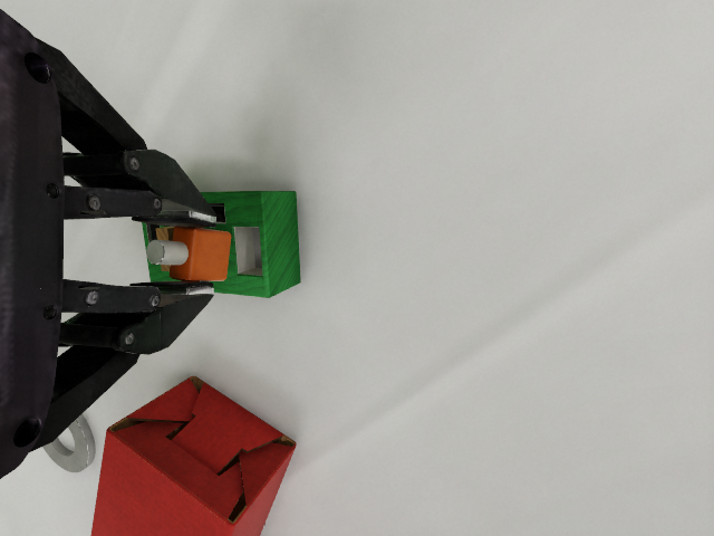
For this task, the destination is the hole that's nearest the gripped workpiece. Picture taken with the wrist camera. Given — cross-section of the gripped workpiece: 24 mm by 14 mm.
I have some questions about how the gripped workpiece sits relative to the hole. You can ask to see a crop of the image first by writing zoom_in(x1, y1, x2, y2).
zoom_in(130, 140, 320, 330)
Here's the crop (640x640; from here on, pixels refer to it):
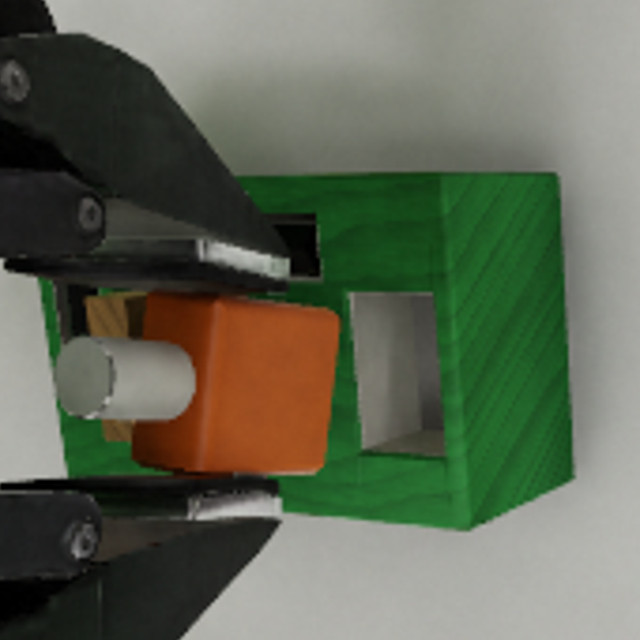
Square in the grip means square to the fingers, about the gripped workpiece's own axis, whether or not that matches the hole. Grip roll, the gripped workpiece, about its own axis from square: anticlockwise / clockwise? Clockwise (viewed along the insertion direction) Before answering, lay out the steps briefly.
Across its leading end, its midline runs from (295, 464) to (312, 310)
Square in the fingers, that would run from (301, 465) to (306, 309)
So it's rolled about 6° clockwise
Answer: clockwise
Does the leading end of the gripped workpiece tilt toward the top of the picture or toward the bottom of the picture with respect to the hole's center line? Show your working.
Leading end at (304, 387)
30 mm back along its center line: (126, 379)
If it were straight, that would be at (131, 428)
The difference has a component of 49.0 px toward the top of the picture
At about 8.19 px/mm, that's 49.0 / 8.19 = 6.0 mm
Its tail end leans asin(6.0 / 30) = 12° that way, so its leading end points toward the bottom of the picture
Answer: down
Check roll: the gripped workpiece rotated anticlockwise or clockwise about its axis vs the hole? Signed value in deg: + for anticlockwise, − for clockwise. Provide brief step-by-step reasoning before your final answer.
Across its leading end, its midline runs from (295, 464) to (312, 310)
Matched to the hole, that would run from (300, 465) to (307, 309)
So it's rolled about 5° clockwise
Answer: -5
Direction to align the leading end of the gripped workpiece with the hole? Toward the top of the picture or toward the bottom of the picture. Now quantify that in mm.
down, 1.3 mm
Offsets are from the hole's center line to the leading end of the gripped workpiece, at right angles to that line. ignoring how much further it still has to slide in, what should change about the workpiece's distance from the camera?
make it closer
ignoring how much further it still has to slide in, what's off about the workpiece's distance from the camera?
it's too far
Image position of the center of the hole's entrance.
(394, 374)
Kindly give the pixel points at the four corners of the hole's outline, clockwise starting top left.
(344, 290), (431, 292), (444, 459), (358, 452)
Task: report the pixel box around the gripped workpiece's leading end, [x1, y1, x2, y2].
[261, 305, 348, 471]
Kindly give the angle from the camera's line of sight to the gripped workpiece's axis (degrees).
43°
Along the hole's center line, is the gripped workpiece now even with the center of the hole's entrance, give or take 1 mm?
no
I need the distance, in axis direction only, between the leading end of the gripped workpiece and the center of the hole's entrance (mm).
15.8 mm
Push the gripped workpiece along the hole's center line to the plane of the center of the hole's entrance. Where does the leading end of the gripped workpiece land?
(374, 371)
